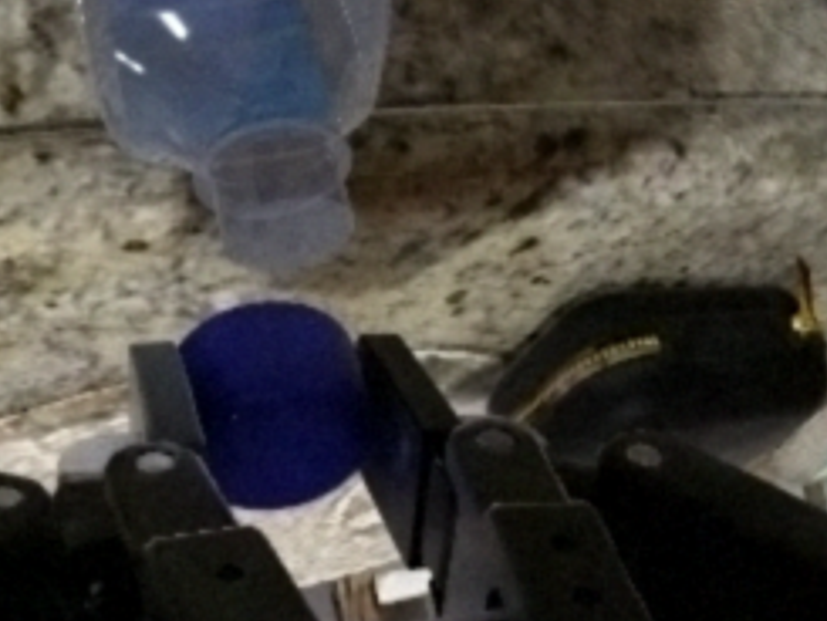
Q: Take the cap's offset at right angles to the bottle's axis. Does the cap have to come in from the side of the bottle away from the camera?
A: No
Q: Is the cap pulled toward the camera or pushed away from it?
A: pulled
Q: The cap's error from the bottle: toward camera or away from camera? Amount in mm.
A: Toward camera, 16.0 mm.
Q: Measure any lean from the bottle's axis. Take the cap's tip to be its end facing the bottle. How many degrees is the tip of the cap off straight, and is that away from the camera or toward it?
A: 21°, away from the camera
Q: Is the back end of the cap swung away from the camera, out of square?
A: No
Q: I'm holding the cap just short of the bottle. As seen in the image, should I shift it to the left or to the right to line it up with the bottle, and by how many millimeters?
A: To the right, 9.9 mm
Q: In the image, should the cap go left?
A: No
